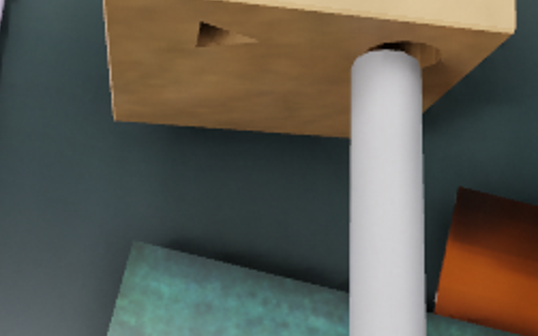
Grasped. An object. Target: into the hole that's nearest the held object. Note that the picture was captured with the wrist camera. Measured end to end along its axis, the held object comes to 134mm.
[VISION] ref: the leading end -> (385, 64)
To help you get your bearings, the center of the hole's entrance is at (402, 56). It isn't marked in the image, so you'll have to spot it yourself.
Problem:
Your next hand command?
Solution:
Tilt the object's rear end 9° further from the camera, pivoting on its leading end. Move the object 2.4 mm to the right and 1.8 mm further from the camera. Then guide it straight in.
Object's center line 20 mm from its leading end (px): (386, 197)
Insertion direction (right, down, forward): [0.00, -1.00, 0.09]
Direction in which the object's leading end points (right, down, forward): [0.00, -0.97, 0.23]
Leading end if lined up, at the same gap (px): (403, 69)
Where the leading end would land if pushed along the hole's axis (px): (385, 51)
